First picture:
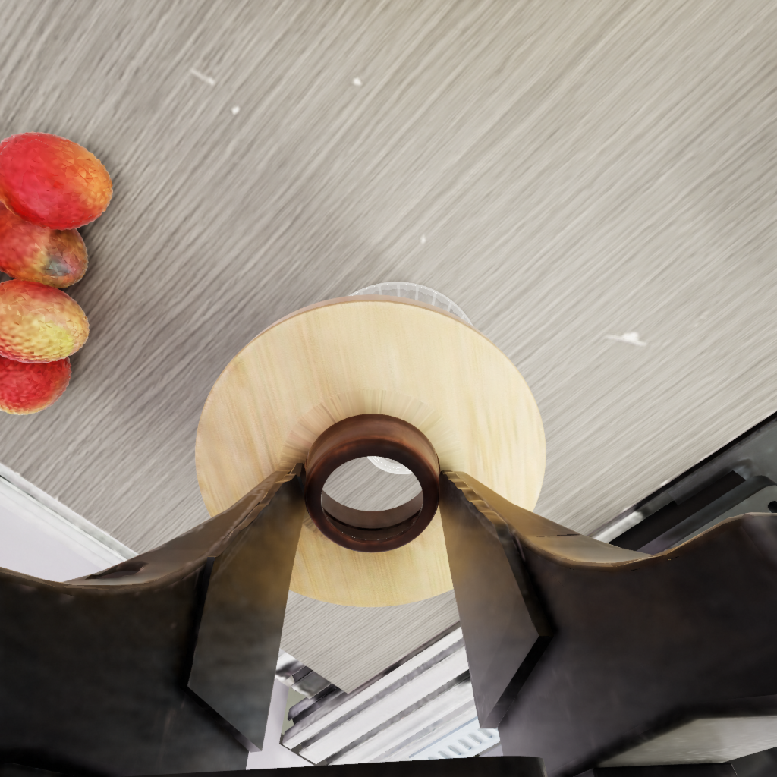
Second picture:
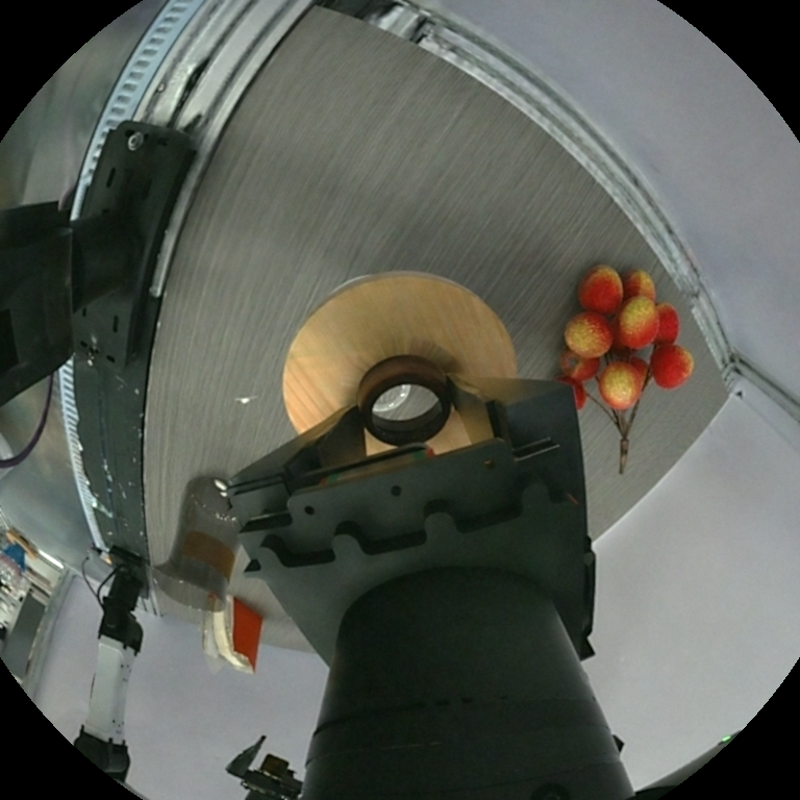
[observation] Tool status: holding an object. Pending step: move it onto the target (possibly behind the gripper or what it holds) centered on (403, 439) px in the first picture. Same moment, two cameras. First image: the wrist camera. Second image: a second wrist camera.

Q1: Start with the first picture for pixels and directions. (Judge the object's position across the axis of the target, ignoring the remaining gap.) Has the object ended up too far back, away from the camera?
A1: Yes
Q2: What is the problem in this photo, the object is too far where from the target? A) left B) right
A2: A
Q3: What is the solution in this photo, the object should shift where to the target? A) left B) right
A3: B
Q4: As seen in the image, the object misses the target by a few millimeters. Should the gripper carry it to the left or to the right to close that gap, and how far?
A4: To the right, 12 mm
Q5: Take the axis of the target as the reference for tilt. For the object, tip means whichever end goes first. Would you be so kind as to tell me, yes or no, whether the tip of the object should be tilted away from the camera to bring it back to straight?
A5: No
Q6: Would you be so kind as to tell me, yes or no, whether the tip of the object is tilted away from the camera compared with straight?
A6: Yes
